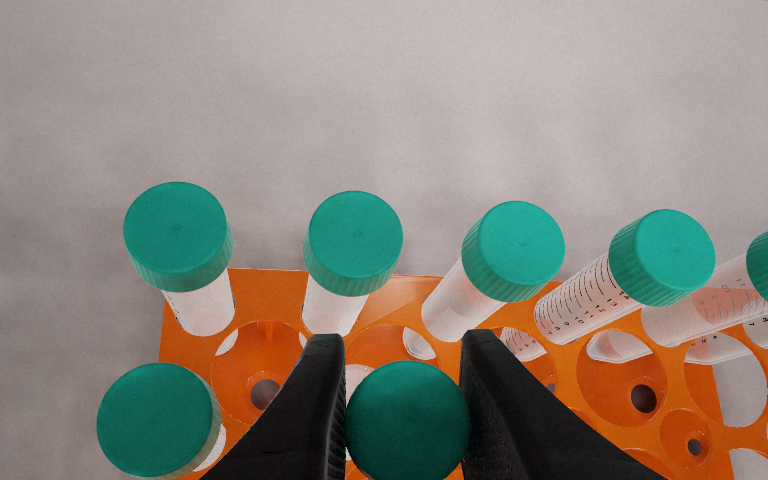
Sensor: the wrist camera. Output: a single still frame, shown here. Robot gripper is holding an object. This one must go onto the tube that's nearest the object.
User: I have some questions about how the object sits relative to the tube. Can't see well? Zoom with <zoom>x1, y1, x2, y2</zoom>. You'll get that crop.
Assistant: <zoom>260, 200, 540, 480</zoom>
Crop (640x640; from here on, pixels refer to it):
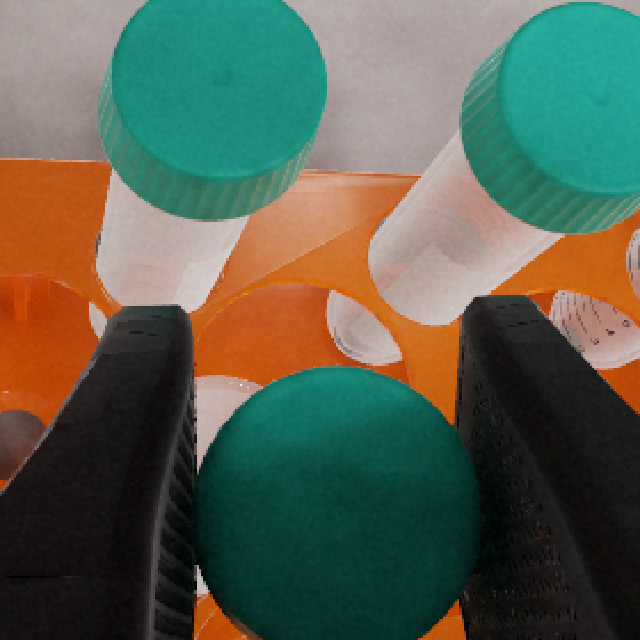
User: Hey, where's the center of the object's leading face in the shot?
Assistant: [331, 516]
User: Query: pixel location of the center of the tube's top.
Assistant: [217, 475]
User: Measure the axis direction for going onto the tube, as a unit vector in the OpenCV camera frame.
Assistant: [-0.16, 0.36, 0.92]
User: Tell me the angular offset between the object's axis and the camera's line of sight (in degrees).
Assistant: 4°
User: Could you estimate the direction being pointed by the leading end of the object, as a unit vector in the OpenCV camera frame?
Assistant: [-0.02, 0.32, 0.95]
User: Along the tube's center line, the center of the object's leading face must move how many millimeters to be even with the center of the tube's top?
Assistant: Unclear when looking along the axis: roughly 4 to 18 mm. A look from the side would help.
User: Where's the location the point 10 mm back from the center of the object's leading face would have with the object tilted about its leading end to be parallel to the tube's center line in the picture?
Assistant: [359, 503]
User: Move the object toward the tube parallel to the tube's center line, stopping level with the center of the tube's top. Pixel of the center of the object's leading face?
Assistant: [308, 527]
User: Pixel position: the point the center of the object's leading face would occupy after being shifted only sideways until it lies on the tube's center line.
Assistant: [233, 460]
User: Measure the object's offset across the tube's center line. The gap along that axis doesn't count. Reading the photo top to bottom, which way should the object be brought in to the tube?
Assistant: Toward the top
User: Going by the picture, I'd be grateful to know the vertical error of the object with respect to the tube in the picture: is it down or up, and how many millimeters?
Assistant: Down, 4.0 mm
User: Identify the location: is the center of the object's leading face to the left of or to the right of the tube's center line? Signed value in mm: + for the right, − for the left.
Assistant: +7.5
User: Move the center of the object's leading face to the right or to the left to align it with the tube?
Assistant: left
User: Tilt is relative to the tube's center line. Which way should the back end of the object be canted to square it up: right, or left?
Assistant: It should be canted right.
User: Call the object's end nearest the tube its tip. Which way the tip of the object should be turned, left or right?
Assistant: It should be turned to the left.
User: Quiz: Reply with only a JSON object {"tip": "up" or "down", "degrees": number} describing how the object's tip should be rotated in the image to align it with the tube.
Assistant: {"tip": "down", "degrees": 3}
